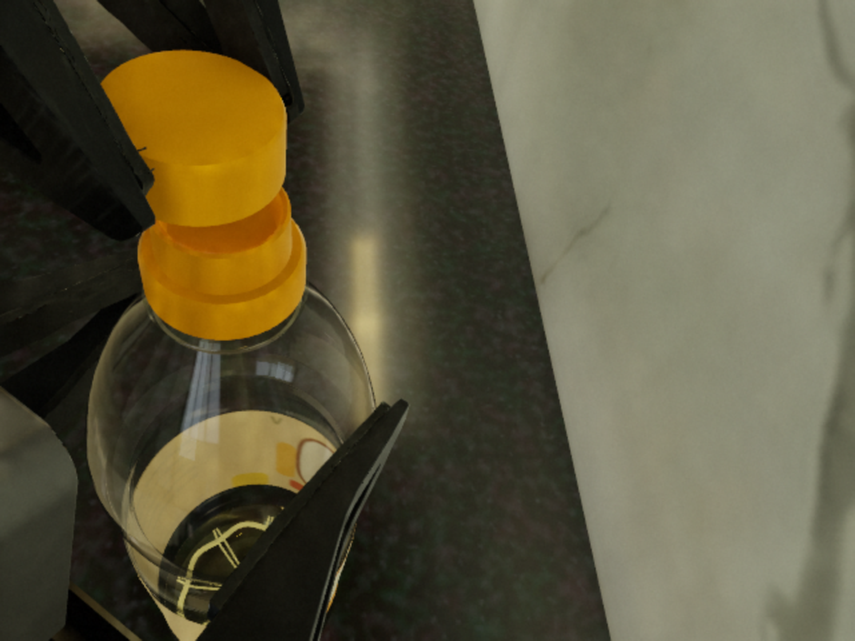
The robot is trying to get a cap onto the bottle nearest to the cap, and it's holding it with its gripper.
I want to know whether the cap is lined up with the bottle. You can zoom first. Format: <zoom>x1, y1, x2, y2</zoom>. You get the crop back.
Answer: <zoom>100, 40, 390, 330</zoom>
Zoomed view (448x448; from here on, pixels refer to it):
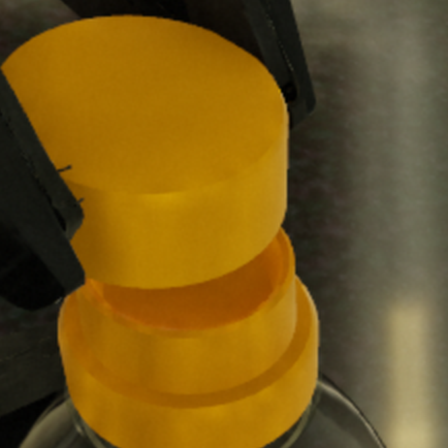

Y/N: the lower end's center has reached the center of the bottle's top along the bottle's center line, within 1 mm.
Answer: no

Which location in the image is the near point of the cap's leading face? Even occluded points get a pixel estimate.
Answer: (160, 290)

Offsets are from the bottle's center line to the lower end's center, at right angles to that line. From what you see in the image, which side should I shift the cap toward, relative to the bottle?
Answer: The right

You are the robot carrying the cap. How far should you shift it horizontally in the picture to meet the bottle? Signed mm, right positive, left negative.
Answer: +3 mm

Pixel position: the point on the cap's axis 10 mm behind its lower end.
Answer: (144, 118)

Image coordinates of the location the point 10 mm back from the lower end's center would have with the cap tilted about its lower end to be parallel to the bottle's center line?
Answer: (143, 117)

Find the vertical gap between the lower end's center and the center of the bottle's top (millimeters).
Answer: 8 mm

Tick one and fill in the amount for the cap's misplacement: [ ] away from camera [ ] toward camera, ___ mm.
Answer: Away from camera, 2 mm

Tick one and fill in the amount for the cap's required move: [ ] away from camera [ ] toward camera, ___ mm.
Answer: Toward camera, 2 mm

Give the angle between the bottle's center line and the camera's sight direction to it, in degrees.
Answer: 45°

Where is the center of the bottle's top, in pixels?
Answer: (186, 255)

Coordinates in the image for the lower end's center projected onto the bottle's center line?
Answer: (181, 202)

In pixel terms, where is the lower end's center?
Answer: (152, 192)

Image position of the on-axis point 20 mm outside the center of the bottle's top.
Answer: (174, 112)

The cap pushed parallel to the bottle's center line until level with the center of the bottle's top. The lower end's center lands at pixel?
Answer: (158, 245)

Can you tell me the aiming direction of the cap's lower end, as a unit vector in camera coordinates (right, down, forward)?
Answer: [-0.20, 0.57, 0.80]
